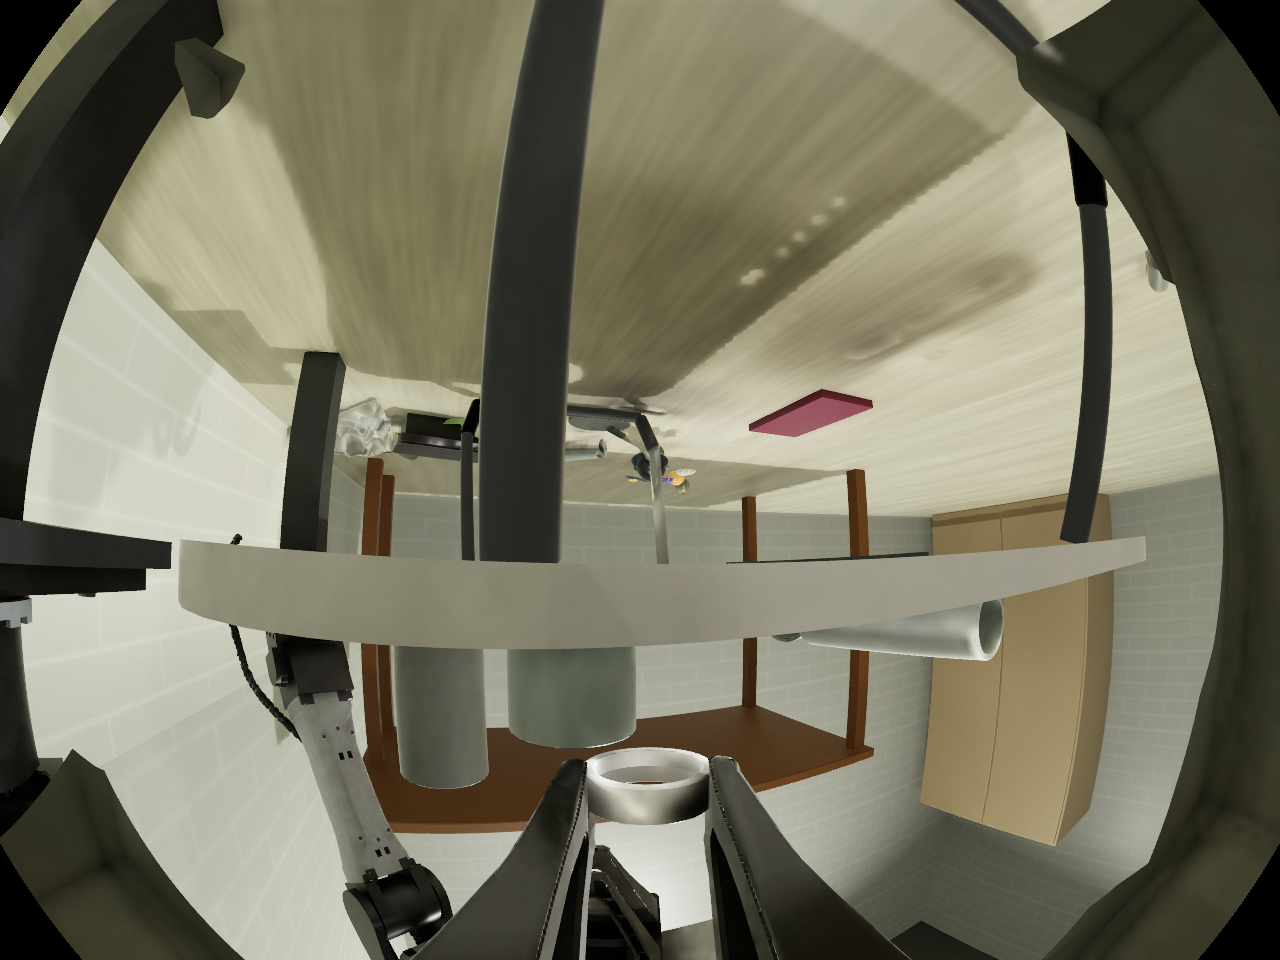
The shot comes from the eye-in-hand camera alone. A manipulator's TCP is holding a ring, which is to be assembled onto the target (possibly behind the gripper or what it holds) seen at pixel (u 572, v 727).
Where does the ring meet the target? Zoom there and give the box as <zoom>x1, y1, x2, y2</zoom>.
<zoom>420, 430, 950, 960</zoom>
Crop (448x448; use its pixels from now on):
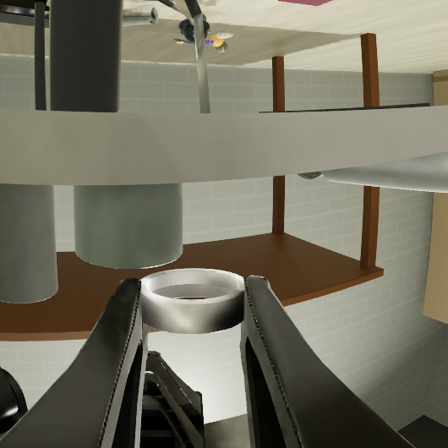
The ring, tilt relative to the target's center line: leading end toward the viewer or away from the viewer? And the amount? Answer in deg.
3.5° away
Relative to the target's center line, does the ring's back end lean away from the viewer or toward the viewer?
Toward
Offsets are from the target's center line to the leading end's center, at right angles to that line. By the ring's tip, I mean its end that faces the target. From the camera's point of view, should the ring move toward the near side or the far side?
Toward the far side.
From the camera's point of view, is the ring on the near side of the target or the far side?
The near side.
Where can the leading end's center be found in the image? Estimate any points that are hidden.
(192, 283)
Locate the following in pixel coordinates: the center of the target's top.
(128, 251)
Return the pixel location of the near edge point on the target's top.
(124, 270)
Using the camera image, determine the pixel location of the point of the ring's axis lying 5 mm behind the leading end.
(192, 302)
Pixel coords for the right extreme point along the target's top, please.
(183, 251)
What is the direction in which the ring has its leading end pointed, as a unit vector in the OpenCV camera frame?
[-0.01, -0.97, 0.23]
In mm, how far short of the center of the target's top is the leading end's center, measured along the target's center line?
7 mm
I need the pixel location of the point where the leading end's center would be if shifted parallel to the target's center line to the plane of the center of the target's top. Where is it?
(192, 257)
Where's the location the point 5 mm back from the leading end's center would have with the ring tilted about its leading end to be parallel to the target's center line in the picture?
(192, 301)
